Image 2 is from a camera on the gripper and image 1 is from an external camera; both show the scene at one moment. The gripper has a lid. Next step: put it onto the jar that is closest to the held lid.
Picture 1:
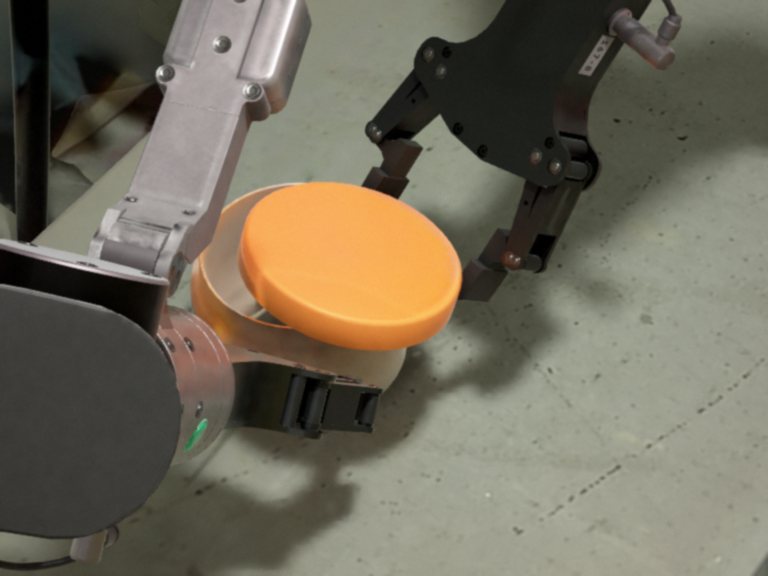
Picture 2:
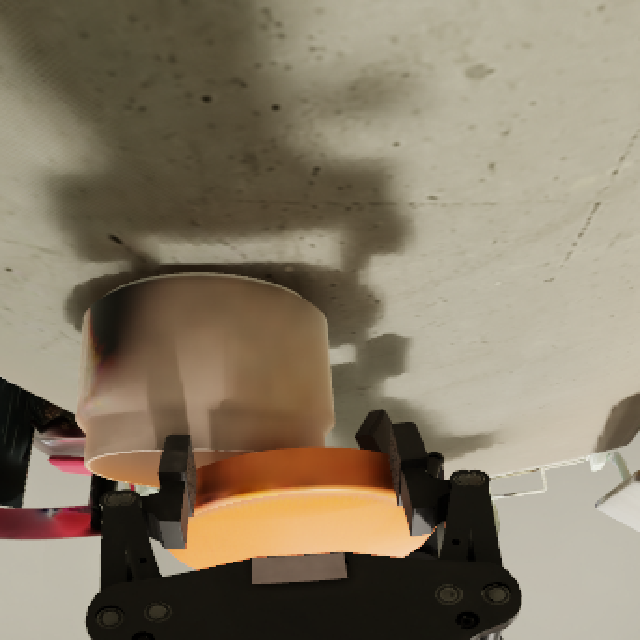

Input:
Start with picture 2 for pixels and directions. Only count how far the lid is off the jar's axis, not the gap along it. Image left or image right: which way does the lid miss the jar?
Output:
Image right

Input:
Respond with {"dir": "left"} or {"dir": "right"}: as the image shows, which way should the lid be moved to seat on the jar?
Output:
{"dir": "left"}

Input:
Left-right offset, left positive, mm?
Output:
-31.1 mm

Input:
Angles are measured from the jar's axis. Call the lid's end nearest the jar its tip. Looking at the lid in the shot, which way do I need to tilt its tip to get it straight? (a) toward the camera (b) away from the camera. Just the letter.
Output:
a

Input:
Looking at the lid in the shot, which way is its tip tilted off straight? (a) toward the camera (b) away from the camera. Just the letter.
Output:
b

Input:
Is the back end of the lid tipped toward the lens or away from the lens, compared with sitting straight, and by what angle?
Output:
Toward the lens, 16°

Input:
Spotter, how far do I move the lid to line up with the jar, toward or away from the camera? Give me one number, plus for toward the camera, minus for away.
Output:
-2.5 mm
